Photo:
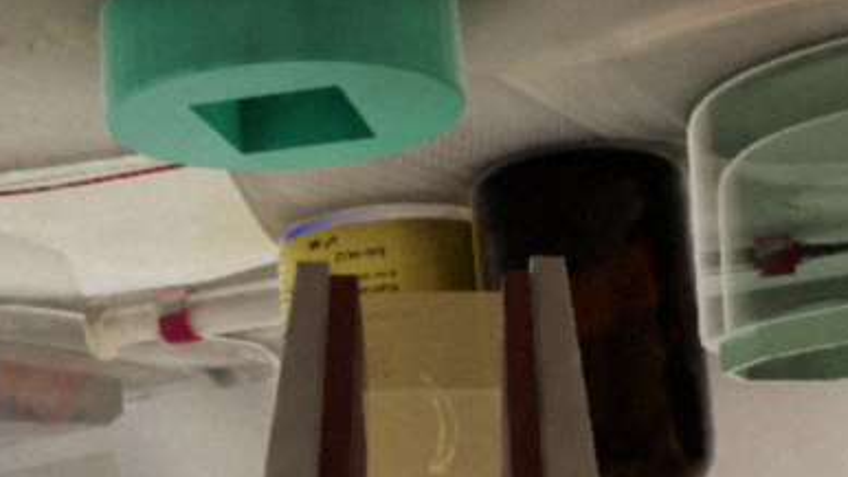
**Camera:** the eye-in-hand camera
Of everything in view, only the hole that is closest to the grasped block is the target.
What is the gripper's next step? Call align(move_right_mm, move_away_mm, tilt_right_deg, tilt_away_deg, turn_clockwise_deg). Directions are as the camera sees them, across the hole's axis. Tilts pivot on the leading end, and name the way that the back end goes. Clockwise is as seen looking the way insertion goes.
align(-15.7, 5.2, 5, 29, -11)
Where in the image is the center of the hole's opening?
(287, 122)
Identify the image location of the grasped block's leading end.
(431, 345)
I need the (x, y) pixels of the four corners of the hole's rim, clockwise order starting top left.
(186, 105), (338, 85), (377, 137), (242, 154)
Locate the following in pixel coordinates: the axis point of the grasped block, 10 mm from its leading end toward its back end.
(432, 414)
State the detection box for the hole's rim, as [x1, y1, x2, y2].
[186, 85, 377, 154]
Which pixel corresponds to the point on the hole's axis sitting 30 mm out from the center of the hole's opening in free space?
(302, 357)
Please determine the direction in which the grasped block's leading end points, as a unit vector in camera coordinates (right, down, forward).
[0.00, -0.76, 0.65]
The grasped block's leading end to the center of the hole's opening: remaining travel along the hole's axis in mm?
30.5 mm
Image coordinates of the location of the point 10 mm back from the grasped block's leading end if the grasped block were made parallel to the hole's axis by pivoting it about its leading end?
(438, 429)
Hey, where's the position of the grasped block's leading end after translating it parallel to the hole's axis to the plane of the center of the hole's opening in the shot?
(411, 100)
